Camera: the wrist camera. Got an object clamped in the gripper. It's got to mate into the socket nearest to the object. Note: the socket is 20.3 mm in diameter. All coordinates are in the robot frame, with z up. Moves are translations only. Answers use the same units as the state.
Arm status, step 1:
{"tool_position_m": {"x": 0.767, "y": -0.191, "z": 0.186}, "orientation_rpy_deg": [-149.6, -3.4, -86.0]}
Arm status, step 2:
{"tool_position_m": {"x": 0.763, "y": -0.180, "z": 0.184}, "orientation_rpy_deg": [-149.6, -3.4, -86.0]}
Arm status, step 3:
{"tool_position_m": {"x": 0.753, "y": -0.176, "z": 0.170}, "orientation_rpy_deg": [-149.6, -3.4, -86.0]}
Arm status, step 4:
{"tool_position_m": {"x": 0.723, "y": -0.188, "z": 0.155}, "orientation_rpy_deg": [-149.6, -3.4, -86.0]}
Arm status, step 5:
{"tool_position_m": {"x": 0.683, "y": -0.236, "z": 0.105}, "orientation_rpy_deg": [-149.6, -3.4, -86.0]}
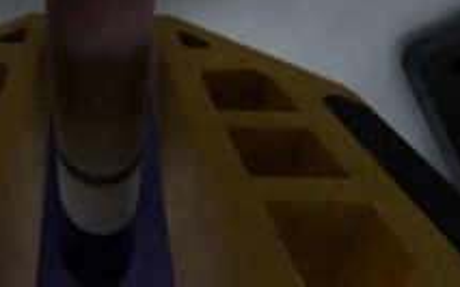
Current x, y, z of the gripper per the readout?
{"x": 0.683, "y": -0.236, "z": 0.105}
